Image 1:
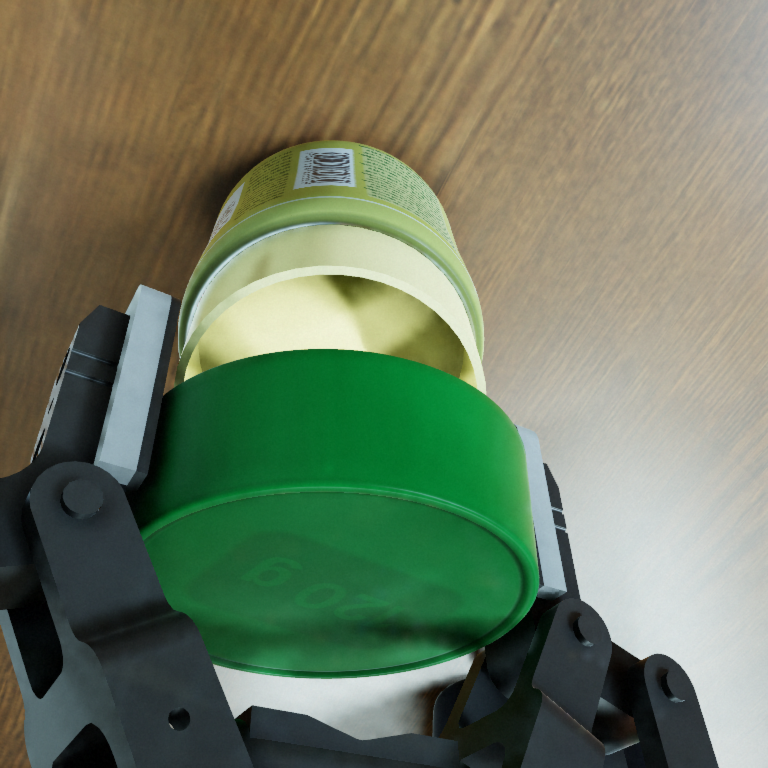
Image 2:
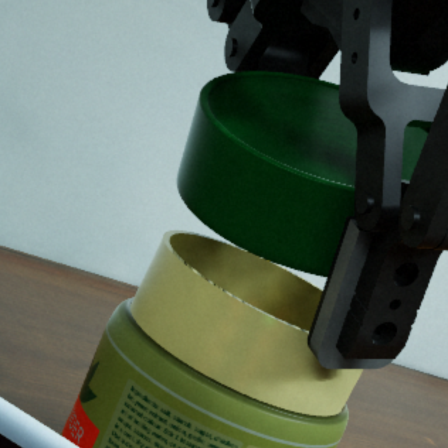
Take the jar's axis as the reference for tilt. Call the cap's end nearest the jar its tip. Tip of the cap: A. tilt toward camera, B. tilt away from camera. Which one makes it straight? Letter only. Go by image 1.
B
